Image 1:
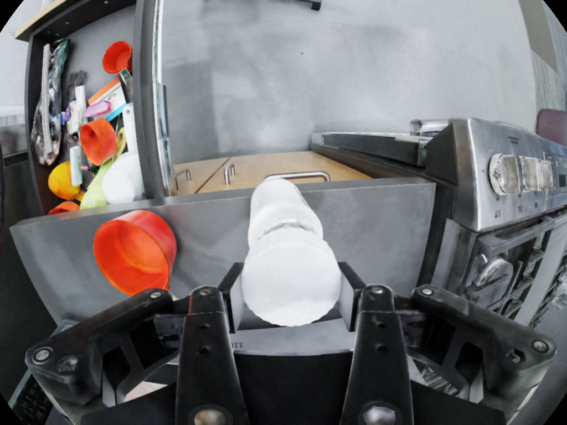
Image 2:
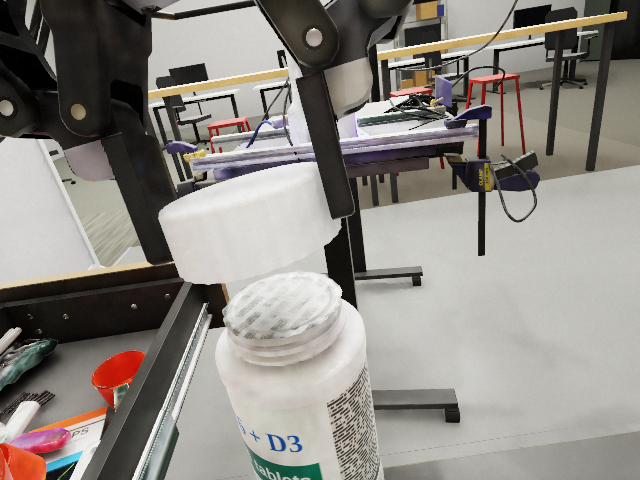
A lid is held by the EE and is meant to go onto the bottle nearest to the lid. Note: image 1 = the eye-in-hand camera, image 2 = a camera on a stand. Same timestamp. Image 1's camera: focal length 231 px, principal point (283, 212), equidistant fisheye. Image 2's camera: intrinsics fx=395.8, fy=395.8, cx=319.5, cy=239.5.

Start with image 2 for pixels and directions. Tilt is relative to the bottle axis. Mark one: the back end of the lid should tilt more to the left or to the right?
right
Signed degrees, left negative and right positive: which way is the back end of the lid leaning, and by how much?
-5°
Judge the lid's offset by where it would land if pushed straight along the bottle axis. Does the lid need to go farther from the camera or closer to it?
Farther from the camera, by 1 mm.
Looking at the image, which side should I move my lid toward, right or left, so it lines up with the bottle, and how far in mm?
Right, 2 mm
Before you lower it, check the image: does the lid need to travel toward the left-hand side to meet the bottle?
No
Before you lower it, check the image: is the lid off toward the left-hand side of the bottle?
Yes
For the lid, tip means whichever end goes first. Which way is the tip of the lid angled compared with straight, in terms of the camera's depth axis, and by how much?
Toward the camera, 7°
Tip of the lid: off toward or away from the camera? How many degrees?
Toward, 7°
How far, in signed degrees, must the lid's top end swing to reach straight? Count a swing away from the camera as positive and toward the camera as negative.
-7°
